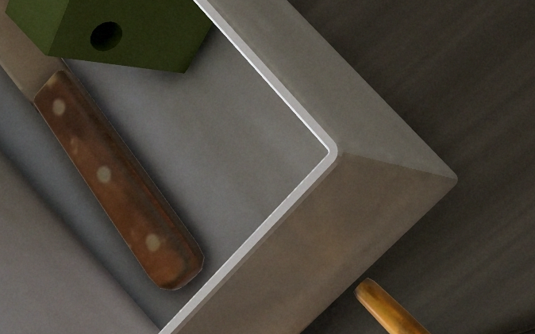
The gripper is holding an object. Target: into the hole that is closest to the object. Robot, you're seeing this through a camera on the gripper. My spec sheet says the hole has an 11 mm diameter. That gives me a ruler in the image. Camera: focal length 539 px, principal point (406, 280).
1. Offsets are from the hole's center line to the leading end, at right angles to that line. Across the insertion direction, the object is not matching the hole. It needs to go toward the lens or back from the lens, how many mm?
Toward the lens, 2 mm.
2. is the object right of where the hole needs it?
yes
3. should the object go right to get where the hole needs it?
no
